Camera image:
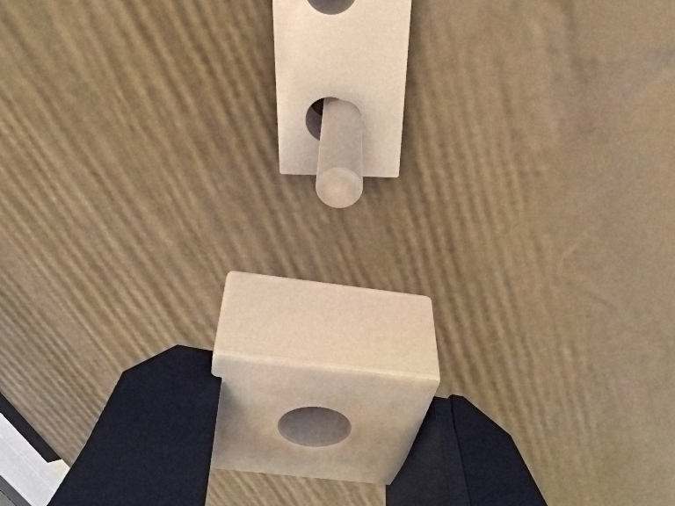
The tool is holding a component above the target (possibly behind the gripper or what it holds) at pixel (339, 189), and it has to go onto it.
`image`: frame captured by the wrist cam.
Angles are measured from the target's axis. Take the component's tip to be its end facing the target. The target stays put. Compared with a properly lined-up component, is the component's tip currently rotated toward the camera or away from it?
The tip is rotated 10° toward the camera.
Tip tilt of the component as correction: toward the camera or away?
As correction, the tip should be tilted 10° away from the camera.
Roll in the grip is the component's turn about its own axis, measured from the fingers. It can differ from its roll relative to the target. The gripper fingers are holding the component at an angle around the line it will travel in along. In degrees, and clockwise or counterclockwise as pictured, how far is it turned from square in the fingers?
6 degrees, counterclockwise
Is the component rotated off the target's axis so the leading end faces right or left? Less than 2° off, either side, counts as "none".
none
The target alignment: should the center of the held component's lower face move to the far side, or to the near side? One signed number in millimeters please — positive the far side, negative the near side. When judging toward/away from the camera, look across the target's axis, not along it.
-7.8
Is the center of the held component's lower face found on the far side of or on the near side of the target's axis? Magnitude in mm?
7.8 mm to the far side
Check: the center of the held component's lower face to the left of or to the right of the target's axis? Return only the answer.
left
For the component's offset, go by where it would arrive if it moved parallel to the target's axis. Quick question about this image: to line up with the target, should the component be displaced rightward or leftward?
It should be displaced rightward.
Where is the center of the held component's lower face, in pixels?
[317, 343]
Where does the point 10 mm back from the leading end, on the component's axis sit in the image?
[314, 397]
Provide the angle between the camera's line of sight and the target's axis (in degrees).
29
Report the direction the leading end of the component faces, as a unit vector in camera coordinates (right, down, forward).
[0.01, -0.70, 0.72]
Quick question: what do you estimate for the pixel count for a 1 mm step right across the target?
5.2
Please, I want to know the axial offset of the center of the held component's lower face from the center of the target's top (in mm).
35.9
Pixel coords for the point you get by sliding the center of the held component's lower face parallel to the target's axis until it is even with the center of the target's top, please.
[324, 223]
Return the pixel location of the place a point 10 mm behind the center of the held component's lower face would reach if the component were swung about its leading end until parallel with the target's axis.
[314, 390]
